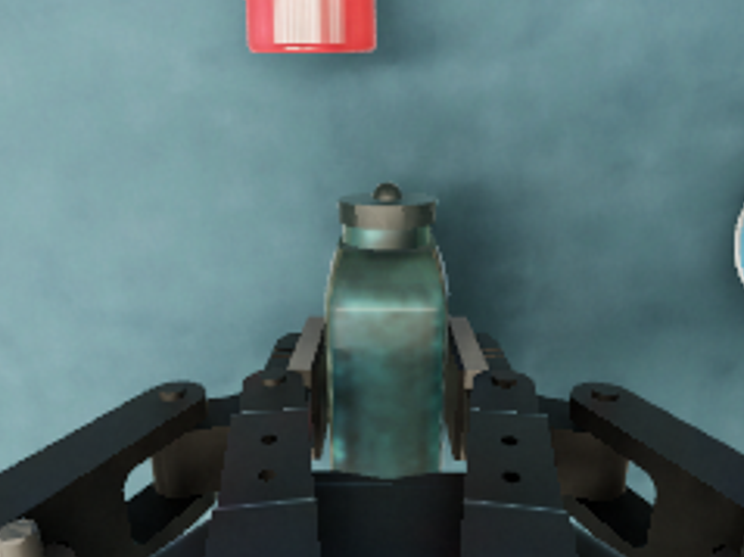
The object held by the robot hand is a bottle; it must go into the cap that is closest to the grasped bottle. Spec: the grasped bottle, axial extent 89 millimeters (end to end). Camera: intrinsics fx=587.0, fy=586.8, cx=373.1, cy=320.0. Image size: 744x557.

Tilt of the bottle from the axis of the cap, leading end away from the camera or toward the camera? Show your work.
Leading end at (387, 181)
50 mm back along its center line: (386, 376)
If it were straight, that would be at (388, 368)
The difference has a component of 9.3 px toward the camera
At about 1.92 px/mm, that's 9.3 / 1.92 = 4.8 mm
Its tail end leans asin(4.8 / 50) = 6° that way, so its leading end points away from the camera
Answer: Away
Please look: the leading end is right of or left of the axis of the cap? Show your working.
Leading end at (387, 181), cap at (313, 51)
Gap along the axis ≈ 27.7 mm
Pushed straight in, it lands at (387, 51)
Its miss has a component of 73.4 px right
Scale that way ≈ 4.56 px/mm
Offset = 73.4 / 4.56 = 16.1 mm
Answer: Right
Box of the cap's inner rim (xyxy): [258, 50, 367, 53]
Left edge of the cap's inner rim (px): (258, 52)
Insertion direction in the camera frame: [-0.01, -0.90, -0.43]
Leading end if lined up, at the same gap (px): (320, 175)
